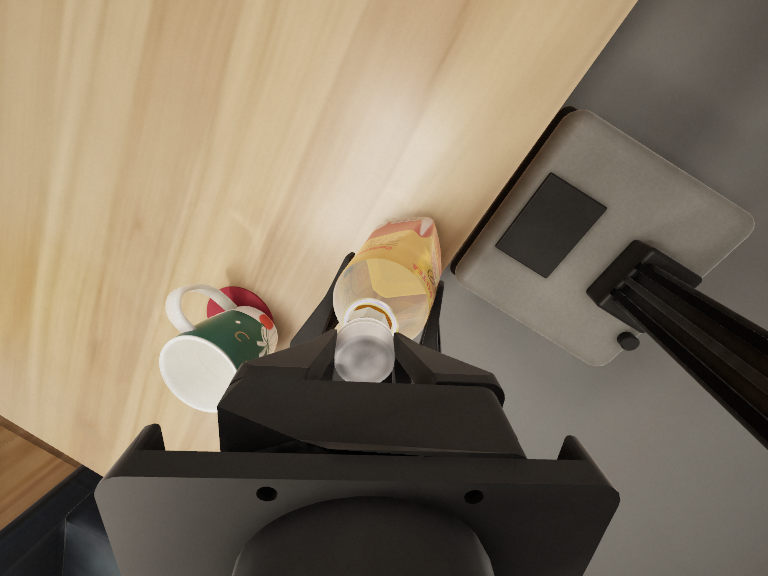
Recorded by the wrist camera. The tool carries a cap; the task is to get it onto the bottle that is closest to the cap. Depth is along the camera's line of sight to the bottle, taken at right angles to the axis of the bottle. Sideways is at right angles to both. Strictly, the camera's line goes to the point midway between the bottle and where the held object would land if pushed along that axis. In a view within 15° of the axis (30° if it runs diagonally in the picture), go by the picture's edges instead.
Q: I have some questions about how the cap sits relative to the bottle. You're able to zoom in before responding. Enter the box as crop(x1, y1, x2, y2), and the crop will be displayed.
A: crop(310, 300, 410, 400)
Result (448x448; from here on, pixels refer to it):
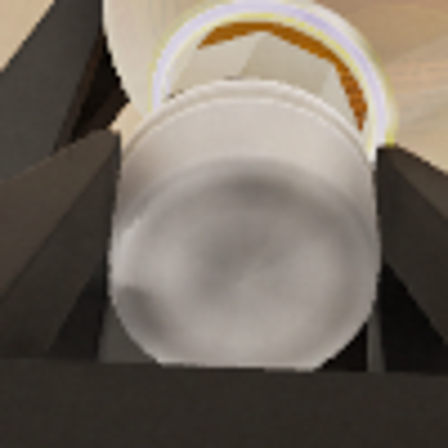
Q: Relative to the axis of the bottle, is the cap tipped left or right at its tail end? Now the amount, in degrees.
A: Right, 13°
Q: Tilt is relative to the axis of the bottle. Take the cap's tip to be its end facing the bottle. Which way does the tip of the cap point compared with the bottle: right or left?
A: Left
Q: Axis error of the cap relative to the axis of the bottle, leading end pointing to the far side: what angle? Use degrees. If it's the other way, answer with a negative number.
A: 7
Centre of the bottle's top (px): [238, 168]
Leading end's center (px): [243, 198]
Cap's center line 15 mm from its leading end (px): [244, 272]
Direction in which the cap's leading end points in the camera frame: [-0.06, -0.36, 0.93]
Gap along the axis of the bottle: 5.8 mm
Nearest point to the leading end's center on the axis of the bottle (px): [225, 194]
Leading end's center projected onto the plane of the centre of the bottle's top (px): [256, 172]
